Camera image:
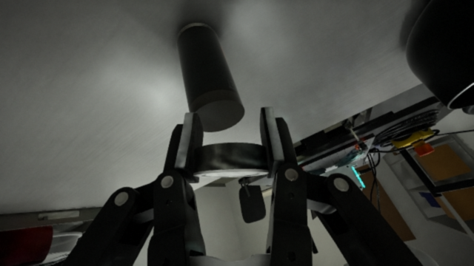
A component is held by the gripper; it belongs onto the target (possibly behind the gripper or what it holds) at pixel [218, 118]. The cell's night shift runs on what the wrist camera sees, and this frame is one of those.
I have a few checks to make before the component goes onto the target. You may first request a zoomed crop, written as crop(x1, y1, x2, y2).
crop(110, 10, 320, 220)
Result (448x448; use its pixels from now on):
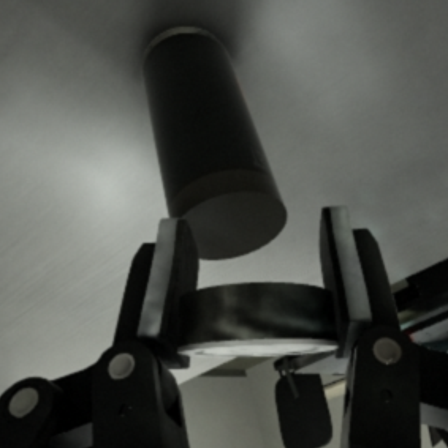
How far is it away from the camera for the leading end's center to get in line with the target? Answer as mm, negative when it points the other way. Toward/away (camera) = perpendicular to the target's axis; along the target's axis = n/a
+18.5
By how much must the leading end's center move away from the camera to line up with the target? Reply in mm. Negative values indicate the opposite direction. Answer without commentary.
+18.5
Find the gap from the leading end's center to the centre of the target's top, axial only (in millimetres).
35.3
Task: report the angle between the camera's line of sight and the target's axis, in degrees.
57
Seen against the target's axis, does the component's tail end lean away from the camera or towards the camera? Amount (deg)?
10° away
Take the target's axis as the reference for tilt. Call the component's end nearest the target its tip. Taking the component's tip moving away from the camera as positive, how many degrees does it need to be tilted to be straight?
10°
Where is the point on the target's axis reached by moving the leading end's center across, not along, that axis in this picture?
(258, 323)
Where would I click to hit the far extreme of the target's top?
(239, 256)
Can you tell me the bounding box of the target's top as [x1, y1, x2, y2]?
[173, 192, 286, 260]
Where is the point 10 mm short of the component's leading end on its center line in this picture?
(258, 339)
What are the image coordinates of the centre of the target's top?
(231, 230)
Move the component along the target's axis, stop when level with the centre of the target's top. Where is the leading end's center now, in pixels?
(227, 197)
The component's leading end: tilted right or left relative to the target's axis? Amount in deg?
14° right
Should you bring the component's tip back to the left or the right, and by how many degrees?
The left, 14°
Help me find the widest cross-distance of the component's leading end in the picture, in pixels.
157
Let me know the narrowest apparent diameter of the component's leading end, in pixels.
32
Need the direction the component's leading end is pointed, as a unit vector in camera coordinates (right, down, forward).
[-0.04, -0.95, 0.30]
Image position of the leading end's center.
(257, 301)
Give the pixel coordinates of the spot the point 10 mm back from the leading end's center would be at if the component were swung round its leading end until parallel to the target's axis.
(267, 336)
